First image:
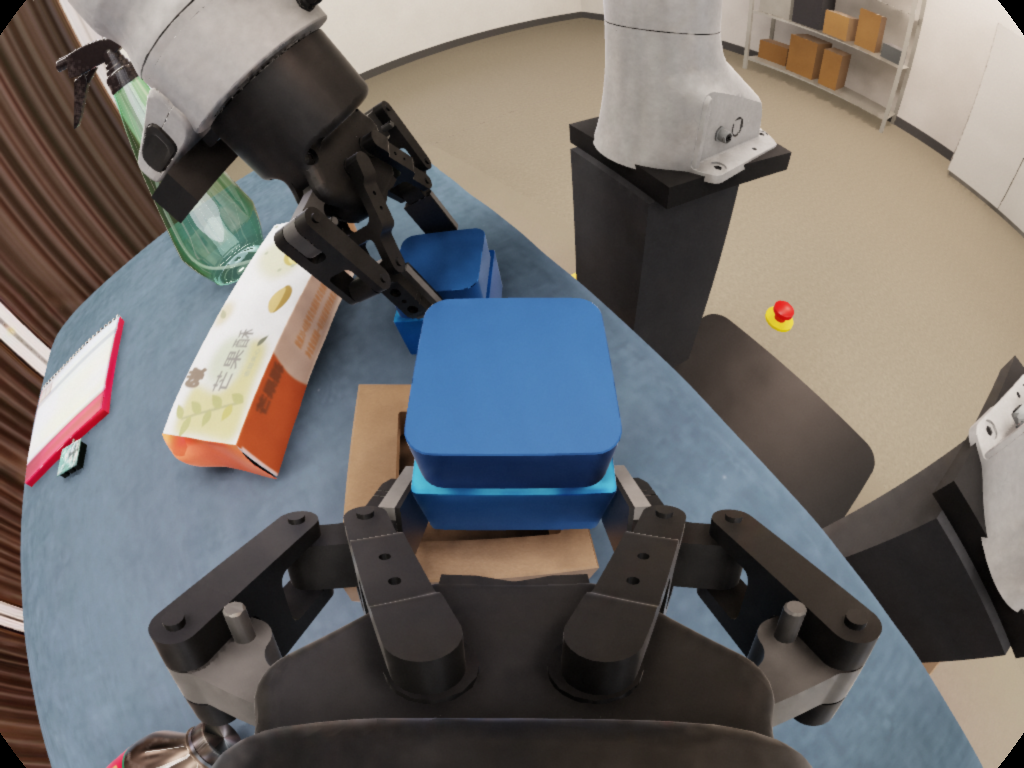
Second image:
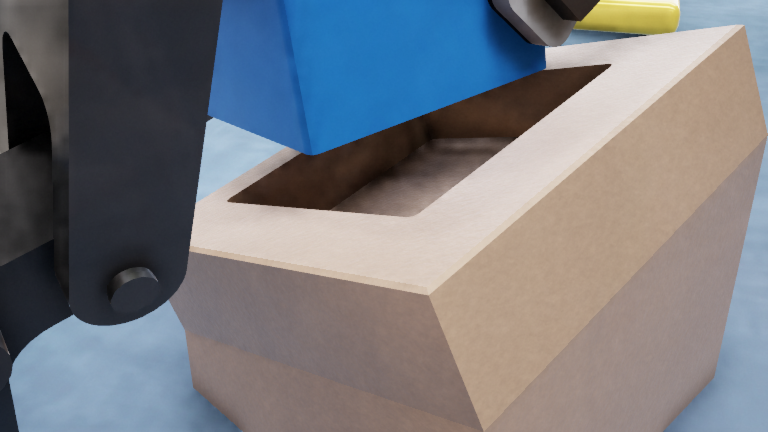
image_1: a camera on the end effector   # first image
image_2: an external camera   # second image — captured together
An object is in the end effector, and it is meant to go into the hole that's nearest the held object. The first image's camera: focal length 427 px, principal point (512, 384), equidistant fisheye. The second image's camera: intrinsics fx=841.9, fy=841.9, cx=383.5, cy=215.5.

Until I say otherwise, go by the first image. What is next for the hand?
Swing the object's tail end 8° right and 10° away from the camera, pivoting on its leading end. Turn it 8° counterclockwise, as seen from its tail end. Shift the object 15.8 mm left and 2.3 mm toward the camera. Then push it straight in.
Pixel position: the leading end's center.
(514, 456)
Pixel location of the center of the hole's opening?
(473, 469)
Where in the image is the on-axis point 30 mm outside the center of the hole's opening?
(479, 425)
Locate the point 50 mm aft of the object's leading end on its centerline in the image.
(512, 383)
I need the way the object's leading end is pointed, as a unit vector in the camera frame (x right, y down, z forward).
[0.01, 0.59, 0.81]
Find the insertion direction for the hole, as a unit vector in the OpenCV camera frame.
[-0.15, 0.71, 0.69]
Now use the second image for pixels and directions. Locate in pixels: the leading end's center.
(355, 85)
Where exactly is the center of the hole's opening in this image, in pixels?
(411, 135)
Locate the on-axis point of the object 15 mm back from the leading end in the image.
(344, 22)
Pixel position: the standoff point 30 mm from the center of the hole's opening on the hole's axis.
(363, 8)
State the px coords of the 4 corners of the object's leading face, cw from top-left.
(176, 103), (383, 38), (549, 67), (312, 157)
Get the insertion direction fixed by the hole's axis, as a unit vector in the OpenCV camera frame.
[0.35, 0.86, 0.36]
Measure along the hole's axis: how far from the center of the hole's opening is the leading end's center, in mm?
12.1 mm
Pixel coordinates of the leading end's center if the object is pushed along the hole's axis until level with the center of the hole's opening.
(373, 132)
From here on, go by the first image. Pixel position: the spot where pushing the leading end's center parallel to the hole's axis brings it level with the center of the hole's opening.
(509, 472)
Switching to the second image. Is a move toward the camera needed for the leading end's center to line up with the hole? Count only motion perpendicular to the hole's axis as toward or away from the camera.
yes
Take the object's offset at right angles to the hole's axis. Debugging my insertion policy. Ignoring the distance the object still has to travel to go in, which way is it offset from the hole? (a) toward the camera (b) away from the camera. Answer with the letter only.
b
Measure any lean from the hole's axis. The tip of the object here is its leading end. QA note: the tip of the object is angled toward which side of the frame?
Left
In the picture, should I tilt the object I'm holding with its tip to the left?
No
